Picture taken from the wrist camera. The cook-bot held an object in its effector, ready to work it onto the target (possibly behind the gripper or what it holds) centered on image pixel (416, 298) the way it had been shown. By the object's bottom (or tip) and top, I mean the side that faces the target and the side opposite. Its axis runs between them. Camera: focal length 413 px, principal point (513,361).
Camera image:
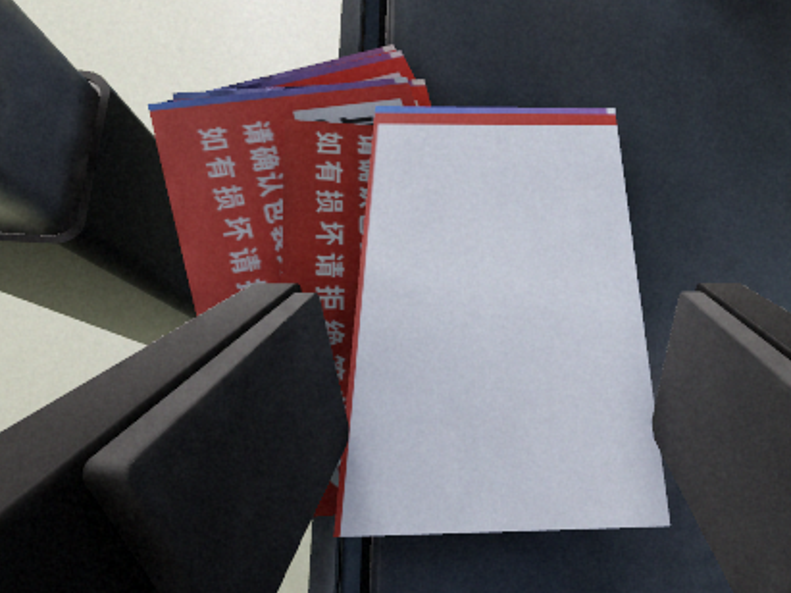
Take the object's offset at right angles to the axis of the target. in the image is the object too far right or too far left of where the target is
too far right

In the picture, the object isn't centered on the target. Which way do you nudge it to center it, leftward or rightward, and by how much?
Leftward, 16.1 mm

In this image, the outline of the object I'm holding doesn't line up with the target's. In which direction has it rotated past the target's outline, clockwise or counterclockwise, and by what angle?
Clockwise, 4°.

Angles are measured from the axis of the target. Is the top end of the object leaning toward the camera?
No

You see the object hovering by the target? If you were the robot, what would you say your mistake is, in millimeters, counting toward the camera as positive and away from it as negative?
-2.4 mm

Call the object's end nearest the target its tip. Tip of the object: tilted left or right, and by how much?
Right by 10°

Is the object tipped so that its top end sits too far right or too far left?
left
